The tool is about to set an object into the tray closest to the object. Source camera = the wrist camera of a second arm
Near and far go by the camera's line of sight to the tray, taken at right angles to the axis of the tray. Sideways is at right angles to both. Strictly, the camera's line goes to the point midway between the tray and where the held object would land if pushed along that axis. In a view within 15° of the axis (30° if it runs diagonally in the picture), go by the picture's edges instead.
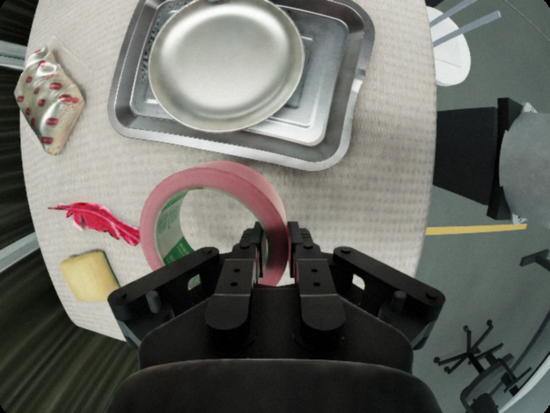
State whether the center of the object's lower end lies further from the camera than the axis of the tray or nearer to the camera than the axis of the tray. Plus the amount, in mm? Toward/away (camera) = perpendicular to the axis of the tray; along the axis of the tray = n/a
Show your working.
Lower end at [224, 59], tray at [229, 54]
Gap along the axis ≈ 6.2 mm
Pushed straight in, it lands at [226, 61]
Its miss has a component of 4.7 px nearer to the camera
Scale that way ≈ 0.93 px/mm
Offset = 4.7 / 0.93 = 5.1 mm
So: nearer, 5.1 mm

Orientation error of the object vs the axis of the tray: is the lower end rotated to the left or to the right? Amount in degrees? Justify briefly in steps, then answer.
Lower end at [224, 59]
10 mm back along its center line: [223, 55]
If it were straight, that would be at [222, 55]
The difference has a component of 0.9 px to the right
At about 1.17 px/mm, that's 0.9 / 1.17 = 0.8 mm
Its upper end leans asin(0.8 / 10) = 5° that way, so its lower end points to the left
So: left, 5°
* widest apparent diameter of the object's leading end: 117 px
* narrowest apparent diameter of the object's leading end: 102 px
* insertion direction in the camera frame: [0.00, -0.28, 0.96]
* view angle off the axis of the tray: 24°
